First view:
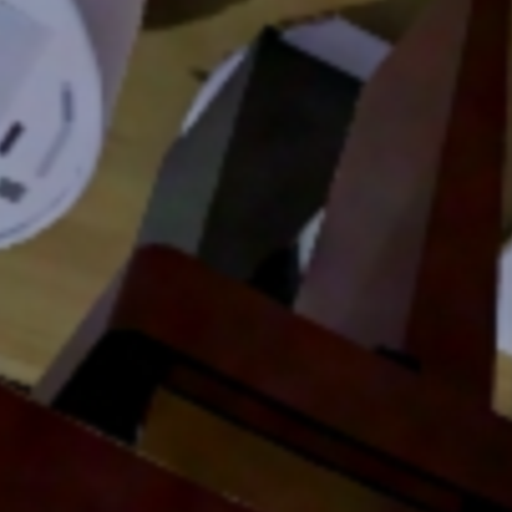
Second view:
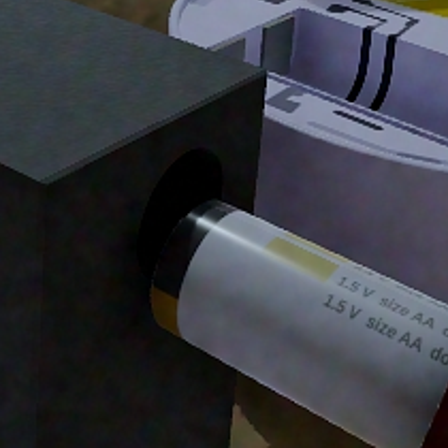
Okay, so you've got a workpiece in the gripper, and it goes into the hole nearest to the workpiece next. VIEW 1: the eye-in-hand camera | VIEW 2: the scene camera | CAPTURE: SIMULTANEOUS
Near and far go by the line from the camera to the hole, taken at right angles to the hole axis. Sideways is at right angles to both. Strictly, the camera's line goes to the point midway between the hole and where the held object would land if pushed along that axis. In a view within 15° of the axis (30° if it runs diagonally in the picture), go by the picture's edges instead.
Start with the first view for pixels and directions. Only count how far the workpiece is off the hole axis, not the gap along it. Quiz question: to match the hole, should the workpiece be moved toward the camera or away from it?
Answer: Toward it
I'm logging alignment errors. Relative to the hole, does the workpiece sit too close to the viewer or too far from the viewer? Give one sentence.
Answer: It sits too far from the viewer.
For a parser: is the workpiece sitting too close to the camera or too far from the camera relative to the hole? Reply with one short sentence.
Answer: It is too far from the camera.
